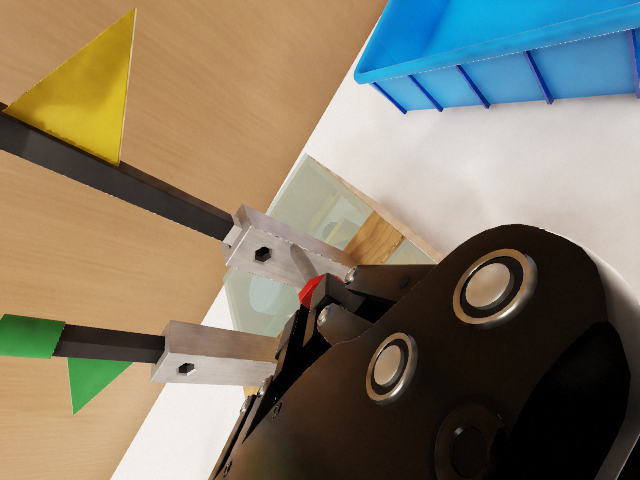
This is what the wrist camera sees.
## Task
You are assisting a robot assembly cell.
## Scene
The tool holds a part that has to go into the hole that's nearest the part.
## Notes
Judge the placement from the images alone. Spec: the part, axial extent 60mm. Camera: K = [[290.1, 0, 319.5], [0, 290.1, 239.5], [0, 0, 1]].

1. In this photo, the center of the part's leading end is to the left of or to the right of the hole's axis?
right
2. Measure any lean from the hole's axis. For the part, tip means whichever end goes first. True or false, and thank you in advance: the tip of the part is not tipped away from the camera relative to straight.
True
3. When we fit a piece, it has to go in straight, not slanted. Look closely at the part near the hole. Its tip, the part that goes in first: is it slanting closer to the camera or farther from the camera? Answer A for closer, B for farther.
A
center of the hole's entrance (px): (263, 255)
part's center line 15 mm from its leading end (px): (307, 269)
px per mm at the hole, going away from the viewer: 1.9
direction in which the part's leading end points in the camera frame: [-0.41, -0.56, 0.72]
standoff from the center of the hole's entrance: 1.9 mm
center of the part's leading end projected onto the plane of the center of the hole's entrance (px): (292, 244)
